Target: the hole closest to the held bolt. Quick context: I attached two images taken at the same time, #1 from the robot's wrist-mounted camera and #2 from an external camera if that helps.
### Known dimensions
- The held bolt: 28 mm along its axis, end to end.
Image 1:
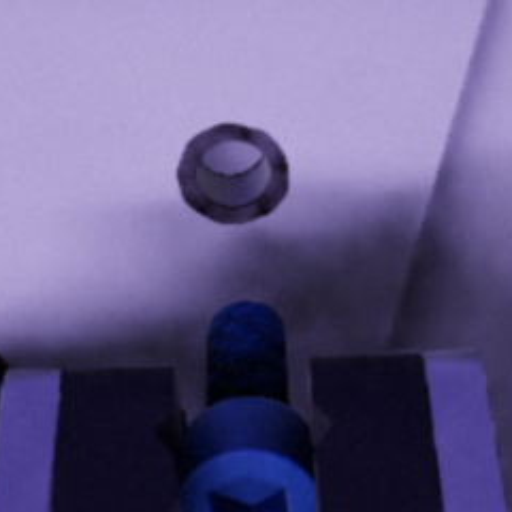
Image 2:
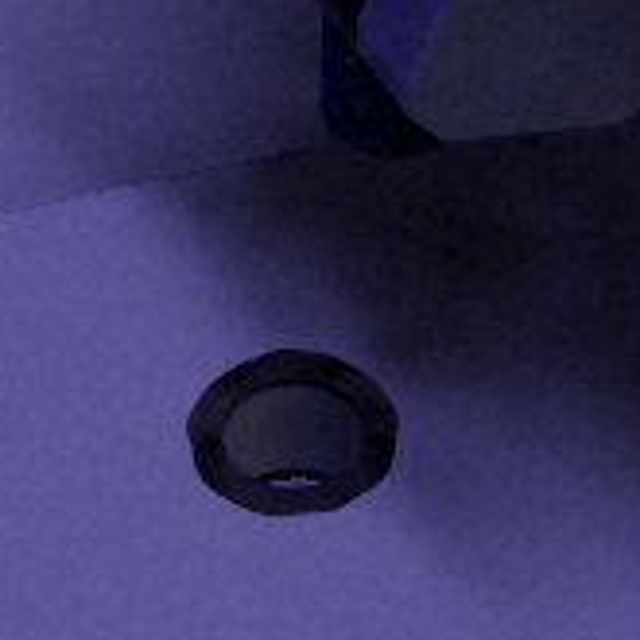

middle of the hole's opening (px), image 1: (233, 175)
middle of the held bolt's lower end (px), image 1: (246, 330)
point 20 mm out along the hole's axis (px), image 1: (240, 257)
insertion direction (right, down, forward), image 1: [-0.05, -0.51, 0.86]
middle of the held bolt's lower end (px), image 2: (389, 111)
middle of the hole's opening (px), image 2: (293, 431)
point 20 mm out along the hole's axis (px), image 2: (288, 202)
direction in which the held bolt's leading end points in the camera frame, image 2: [-0.07, 0.66, 0.75]
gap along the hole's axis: 23.7 mm
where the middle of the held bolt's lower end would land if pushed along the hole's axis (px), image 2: (386, 388)
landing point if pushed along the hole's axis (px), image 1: (237, 226)
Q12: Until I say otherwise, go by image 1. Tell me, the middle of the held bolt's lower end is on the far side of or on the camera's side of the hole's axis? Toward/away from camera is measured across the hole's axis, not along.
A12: far side
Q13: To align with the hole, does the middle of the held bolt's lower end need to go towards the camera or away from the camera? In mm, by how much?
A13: 6.7 mm towards
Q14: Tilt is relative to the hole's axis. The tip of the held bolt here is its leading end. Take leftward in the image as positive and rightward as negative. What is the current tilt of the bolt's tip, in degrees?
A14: -2°
